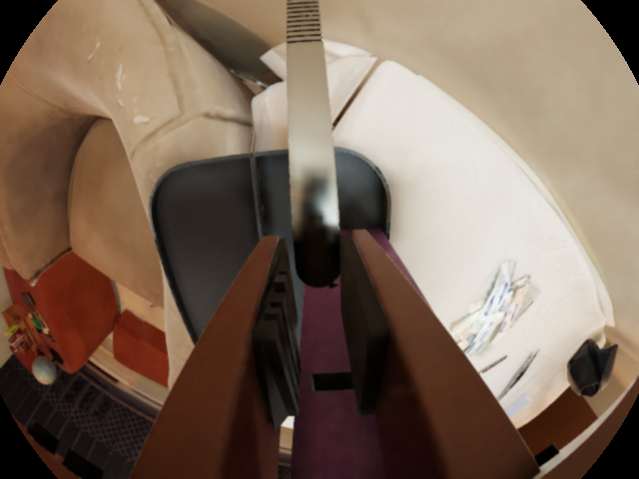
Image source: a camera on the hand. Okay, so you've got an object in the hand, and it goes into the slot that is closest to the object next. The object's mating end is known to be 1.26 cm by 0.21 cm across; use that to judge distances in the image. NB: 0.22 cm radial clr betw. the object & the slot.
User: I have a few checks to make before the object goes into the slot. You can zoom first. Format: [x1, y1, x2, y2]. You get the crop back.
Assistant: [170, 70, 540, 440]
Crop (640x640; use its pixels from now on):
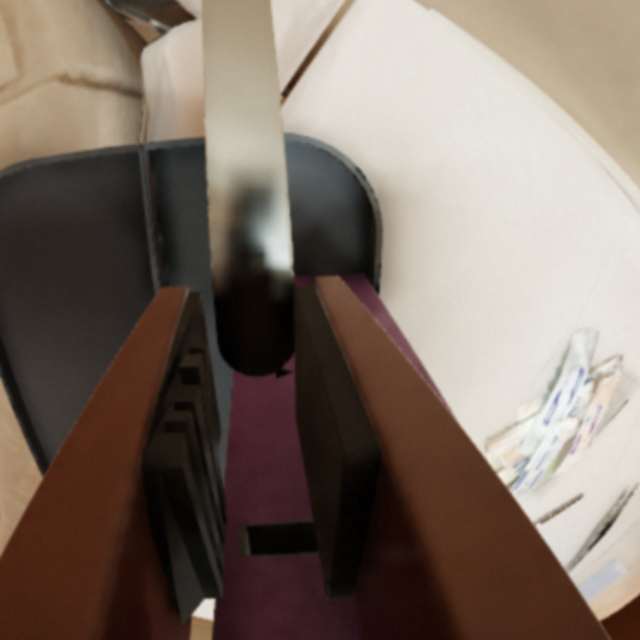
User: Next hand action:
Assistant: Tilt the object's tail end 12 deg to the near side, pivoting on its leading end. Shift the object 0.0048 m right and 0.0150 m to the near side. Then push it straight in.
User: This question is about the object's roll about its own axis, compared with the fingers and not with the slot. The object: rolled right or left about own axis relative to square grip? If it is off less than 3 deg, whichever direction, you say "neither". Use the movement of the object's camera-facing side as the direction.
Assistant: neither
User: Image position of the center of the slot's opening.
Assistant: [296, 537]
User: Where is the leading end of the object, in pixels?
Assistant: [259, 374]
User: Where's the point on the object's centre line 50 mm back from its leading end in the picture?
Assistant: [239, 62]
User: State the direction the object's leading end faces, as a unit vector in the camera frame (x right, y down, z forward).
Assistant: [0.06, 0.98, 0.18]
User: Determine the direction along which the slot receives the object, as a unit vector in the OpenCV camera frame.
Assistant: [0.06, 0.92, 0.38]
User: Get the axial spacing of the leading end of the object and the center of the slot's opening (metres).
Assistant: 0.0247 m
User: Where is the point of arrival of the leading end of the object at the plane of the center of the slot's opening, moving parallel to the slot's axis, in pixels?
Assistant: [266, 477]
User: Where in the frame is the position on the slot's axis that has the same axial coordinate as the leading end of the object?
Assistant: [295, 433]
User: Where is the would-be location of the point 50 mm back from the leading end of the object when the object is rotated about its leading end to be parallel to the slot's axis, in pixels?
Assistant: [236, 42]
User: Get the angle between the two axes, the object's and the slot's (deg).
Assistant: 12 deg
